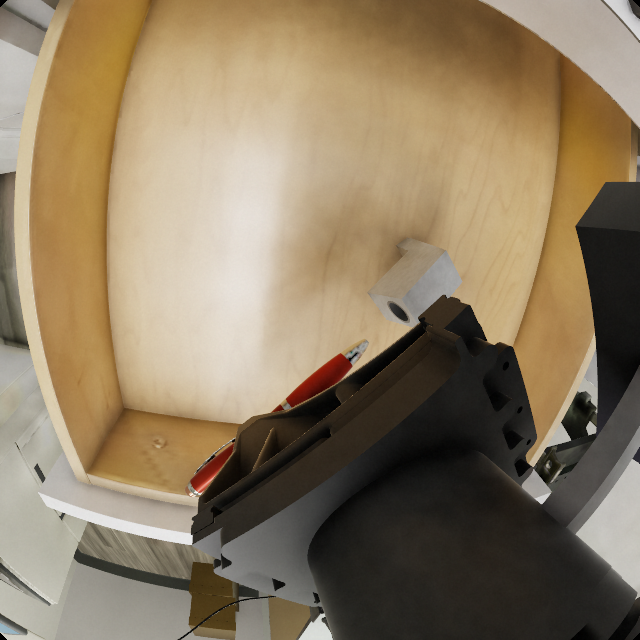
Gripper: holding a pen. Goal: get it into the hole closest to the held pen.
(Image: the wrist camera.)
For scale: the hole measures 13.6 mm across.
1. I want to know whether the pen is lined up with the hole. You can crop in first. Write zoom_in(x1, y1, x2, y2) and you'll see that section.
zoom_in(270, 270, 430, 430)
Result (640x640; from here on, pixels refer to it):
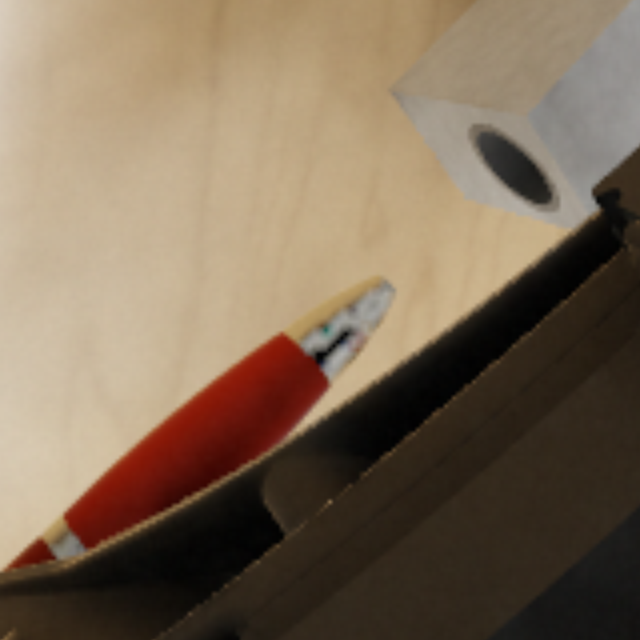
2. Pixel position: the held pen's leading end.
(388, 284)
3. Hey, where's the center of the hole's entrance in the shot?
(514, 168)
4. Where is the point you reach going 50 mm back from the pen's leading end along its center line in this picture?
(108, 531)
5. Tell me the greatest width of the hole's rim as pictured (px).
98 px
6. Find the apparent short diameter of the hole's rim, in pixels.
35 px
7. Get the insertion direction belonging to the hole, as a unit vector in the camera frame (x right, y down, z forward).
[0.71, -0.69, 0.17]
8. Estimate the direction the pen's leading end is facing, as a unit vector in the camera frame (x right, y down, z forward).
[0.75, -0.65, 0.14]
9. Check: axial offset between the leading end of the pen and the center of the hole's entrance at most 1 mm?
No
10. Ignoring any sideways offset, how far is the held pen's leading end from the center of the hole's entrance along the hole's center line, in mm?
23.3 mm
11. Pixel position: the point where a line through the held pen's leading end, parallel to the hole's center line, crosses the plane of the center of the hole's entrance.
(499, 167)
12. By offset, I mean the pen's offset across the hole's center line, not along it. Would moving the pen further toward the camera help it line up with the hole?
Yes
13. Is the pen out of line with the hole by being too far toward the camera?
No
